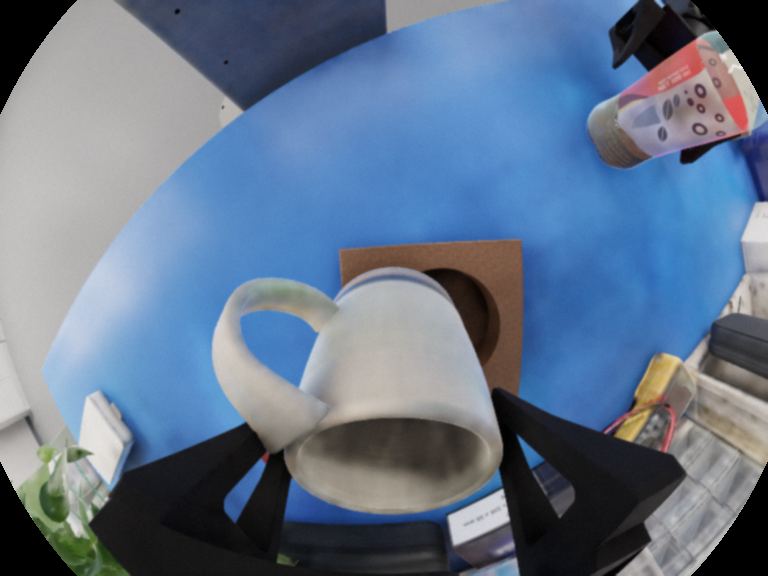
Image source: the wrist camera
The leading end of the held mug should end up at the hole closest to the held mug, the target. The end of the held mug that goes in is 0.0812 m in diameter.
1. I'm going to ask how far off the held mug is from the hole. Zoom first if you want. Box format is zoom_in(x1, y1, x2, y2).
zoom_in(260, 246, 590, 576)
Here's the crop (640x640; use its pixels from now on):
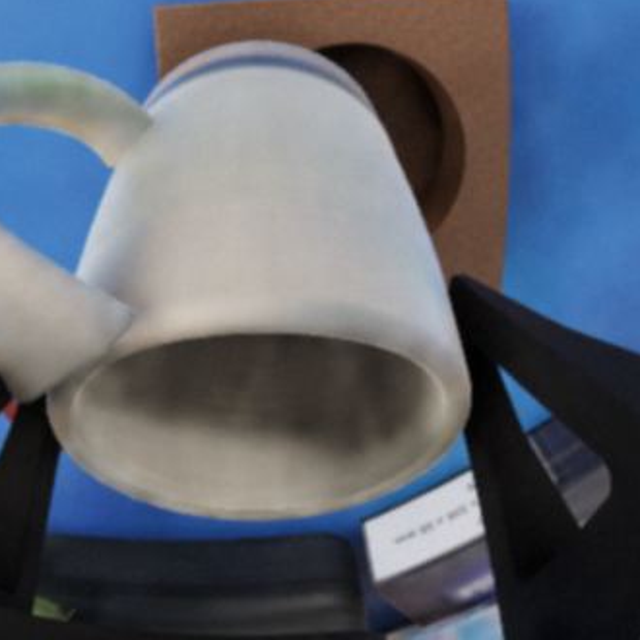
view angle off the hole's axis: 18°
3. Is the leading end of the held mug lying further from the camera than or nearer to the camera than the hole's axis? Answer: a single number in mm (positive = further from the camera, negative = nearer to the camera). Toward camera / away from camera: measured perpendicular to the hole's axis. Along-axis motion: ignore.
-14.0
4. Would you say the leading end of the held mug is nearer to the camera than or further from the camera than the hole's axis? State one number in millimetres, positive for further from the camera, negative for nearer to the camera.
-14.0
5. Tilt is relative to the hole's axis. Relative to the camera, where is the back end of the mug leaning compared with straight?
Away from the camera
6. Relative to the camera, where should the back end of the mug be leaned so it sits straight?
Toward the camera
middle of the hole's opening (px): (352, 163)
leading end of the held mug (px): (257, 163)
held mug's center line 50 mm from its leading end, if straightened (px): (256, 218)
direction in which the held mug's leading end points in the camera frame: [0.01, -0.36, 0.93]
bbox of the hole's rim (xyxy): [233, 43, 465, 271]
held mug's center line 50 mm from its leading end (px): (261, 265)
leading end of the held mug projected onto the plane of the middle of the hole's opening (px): (257, 153)
